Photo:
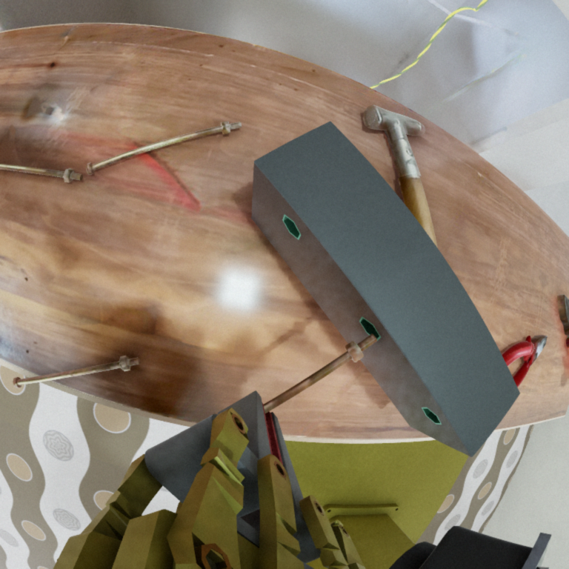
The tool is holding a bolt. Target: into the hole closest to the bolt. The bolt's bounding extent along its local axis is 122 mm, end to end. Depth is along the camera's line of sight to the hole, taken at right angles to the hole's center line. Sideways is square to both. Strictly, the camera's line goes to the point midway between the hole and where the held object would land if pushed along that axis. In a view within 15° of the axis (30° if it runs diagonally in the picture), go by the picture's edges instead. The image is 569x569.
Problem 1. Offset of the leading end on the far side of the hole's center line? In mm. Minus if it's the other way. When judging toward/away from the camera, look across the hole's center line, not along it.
-2.3

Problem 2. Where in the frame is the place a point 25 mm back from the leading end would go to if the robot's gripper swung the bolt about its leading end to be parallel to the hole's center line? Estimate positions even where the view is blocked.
(336, 370)

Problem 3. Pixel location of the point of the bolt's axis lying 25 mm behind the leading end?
(332, 366)

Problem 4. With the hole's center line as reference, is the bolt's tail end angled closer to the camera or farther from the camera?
farther

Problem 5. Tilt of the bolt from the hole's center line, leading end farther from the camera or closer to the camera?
closer

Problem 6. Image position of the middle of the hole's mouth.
(369, 328)

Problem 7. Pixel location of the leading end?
(374, 337)

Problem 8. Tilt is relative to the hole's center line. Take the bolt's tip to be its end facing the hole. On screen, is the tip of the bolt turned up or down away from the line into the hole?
down

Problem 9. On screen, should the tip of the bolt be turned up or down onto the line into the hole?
up
